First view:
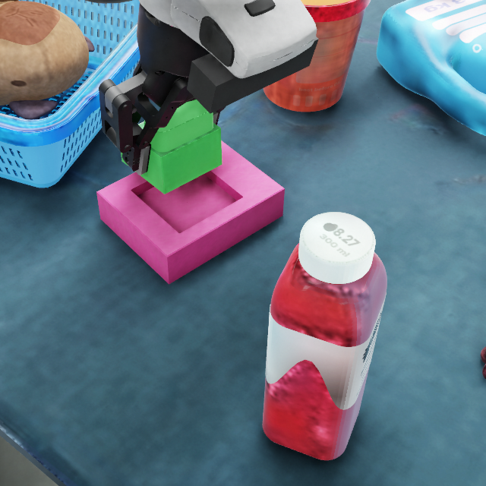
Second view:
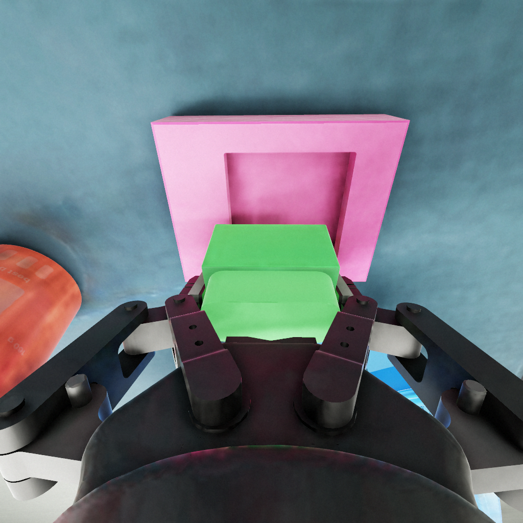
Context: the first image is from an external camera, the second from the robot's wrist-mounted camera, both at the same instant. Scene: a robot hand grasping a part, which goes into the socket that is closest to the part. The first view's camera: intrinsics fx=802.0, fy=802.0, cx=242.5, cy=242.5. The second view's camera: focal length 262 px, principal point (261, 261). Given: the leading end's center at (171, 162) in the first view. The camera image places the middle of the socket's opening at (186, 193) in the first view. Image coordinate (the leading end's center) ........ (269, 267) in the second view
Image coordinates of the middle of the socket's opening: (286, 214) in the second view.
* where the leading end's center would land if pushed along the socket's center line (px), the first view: (172, 168)
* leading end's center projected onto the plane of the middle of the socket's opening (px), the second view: (269, 261)
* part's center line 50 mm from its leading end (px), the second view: (269, 333)
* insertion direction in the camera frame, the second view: [0.01, -0.56, 0.83]
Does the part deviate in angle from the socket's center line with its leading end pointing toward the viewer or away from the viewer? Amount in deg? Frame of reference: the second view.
toward, 4 degrees
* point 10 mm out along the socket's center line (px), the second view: (288, 221)
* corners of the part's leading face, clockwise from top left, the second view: (214, 224), (326, 224), (314, 302), (225, 301)
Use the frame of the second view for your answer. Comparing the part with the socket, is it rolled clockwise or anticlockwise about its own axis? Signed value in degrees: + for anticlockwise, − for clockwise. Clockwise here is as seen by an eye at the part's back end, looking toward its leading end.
0
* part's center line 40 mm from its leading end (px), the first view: (168, 123)
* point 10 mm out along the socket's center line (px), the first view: (186, 184)
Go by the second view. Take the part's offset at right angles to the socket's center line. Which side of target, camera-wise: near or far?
Far.
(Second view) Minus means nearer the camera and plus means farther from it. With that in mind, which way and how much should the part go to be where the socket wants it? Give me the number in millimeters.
-31.7 mm
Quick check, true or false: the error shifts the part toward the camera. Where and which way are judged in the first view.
False
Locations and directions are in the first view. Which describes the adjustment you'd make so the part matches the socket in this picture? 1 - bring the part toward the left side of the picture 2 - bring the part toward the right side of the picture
2
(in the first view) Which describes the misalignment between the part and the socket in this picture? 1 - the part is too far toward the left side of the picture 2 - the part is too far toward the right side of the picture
1
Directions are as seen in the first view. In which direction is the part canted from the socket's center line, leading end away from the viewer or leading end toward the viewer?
toward
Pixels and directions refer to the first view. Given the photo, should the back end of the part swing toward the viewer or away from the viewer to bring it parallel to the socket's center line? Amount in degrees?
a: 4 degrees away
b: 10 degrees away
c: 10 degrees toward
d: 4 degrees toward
d
